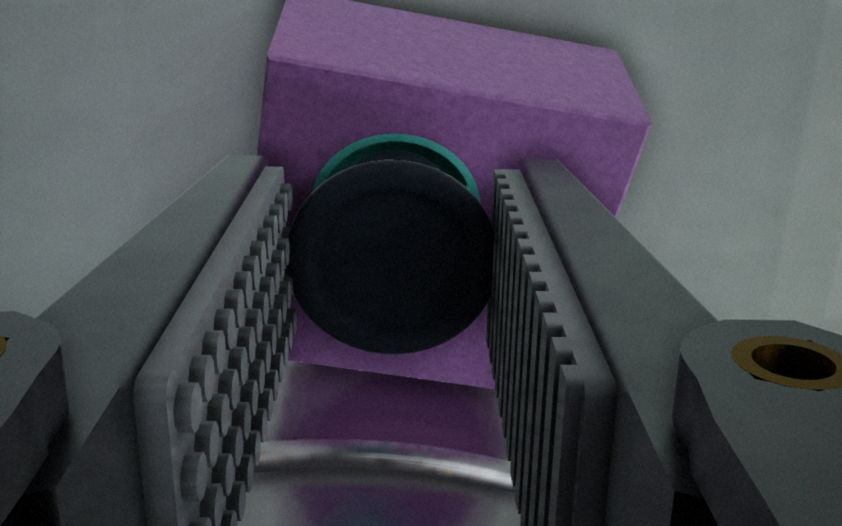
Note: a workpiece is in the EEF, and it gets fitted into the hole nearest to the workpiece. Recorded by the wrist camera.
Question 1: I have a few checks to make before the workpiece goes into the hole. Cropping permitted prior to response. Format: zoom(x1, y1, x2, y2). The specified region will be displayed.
zoom(250, 70, 530, 350)
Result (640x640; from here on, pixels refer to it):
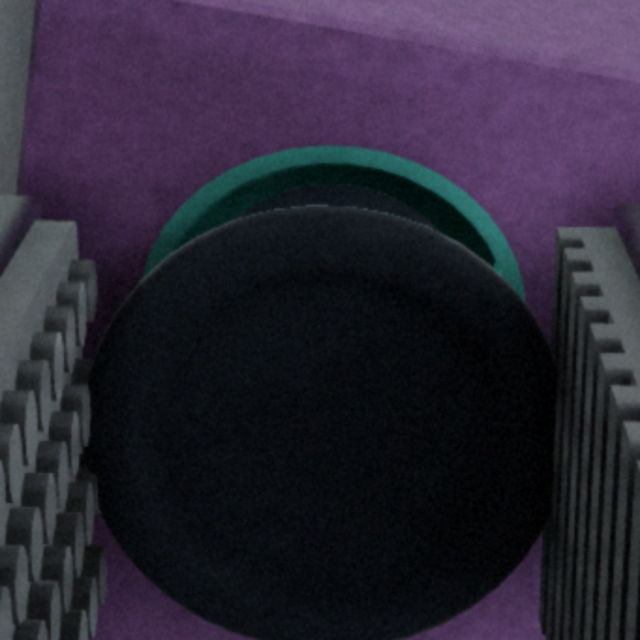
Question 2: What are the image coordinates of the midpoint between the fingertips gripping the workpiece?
(324, 437)
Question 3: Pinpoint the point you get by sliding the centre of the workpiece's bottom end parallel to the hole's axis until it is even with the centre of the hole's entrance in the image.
(332, 296)
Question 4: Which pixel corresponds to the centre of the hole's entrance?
(332, 320)
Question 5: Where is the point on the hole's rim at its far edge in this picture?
(328, 463)
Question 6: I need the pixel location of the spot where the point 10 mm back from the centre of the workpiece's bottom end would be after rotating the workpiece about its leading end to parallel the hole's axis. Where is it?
(329, 410)
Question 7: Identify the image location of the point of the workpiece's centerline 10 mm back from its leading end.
(328, 388)
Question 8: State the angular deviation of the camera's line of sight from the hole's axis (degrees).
31
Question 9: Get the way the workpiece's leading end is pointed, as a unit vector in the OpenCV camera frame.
[0.00, -0.45, 0.89]
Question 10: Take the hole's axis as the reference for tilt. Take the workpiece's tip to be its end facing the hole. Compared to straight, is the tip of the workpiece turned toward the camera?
No
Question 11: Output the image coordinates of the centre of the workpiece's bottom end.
(332, 314)
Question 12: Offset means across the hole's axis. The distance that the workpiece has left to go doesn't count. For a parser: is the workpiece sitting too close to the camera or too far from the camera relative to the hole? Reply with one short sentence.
It is too close to the camera.
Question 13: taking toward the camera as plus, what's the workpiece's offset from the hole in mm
+2 mm
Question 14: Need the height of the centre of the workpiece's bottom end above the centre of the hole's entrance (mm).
2
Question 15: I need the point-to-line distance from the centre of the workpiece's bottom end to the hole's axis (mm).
2
